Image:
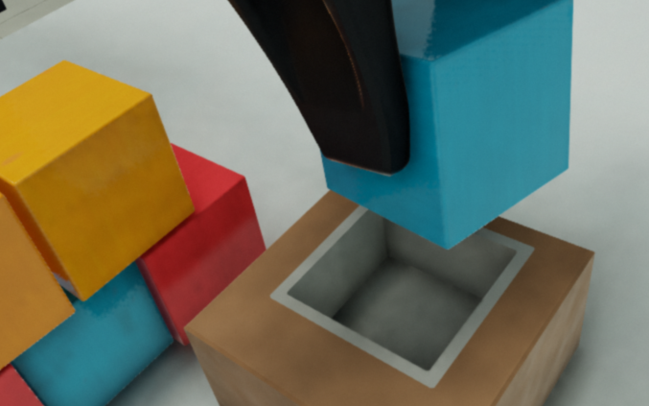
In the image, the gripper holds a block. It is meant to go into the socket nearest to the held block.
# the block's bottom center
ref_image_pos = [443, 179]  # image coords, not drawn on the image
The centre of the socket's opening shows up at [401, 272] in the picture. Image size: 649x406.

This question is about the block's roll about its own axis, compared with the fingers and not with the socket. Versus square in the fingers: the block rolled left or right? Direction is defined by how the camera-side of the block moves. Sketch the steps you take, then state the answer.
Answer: Across its bottom, its midline runs from [381, 217] to [499, 146]
Square in the fingers, that would run from [383, 218] to [496, 145]
So it's rolled about 2° left
Final answer: Left
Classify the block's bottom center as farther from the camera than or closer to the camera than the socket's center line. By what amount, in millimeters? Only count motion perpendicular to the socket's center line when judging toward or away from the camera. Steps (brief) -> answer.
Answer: Bottom at [443, 179], socket at [401, 272]
Gap along the axis ≈ 19.7 mm
Pushed straight in, it lands at [445, 239]
Its miss has a component of 30.5 px farther from the camera
Scale that way ≈ 2.97 px/mm
Offset = 30.5 / 2.97 = 10.3 mm
Final answer: Farther, 10.3 mm
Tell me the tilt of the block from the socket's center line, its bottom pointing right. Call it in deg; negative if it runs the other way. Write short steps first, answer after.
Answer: Bottom at [443, 179]
30 mm back along its center line: [433, 56]
If it were straight, that would be at [439, 67]
The difference has a component of 4.5 px left
At about 4.96 px/mm, that's 4.5 / 4.96 = 0.9 mm
Its top leans asin(0.9 / 30) = 2° that way, so its bottom points right
Final answer: 2
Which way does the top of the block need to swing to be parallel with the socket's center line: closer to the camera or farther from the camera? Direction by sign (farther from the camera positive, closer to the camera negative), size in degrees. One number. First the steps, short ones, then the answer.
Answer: Bottom at [443, 179]
30 mm back along its center line: [433, 56]
If it were straight, that would be at [439, 67]
The difference has a component of 12.8 px farther from the camera
At about 2.52 px/mm, that's 12.8 / 2.52 = 5.1 mm
Its top leans asin(5.1 / 30) = 10° that way, so its bottom points closer to the camera
Final answer: -10
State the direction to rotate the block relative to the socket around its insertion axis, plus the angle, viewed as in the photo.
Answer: counterclockwise, 12°
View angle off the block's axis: 59°
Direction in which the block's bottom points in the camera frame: [0.17, 0.84, 0.51]
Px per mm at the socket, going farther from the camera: 3.1
